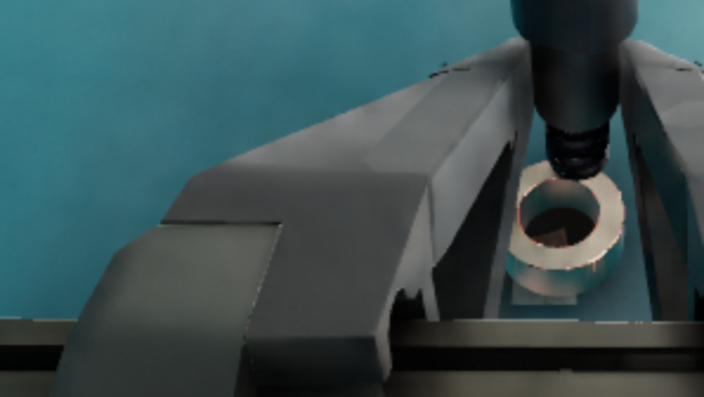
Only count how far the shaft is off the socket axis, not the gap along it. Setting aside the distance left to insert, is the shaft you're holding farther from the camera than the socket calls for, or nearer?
Farther
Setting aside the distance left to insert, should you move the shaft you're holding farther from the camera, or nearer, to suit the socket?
Nearer
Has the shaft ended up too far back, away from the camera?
Yes
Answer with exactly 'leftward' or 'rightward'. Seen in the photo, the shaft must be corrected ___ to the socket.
leftward
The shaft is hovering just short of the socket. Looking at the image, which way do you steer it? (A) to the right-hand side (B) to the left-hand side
B
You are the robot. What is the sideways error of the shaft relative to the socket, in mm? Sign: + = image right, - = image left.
+4.3 mm
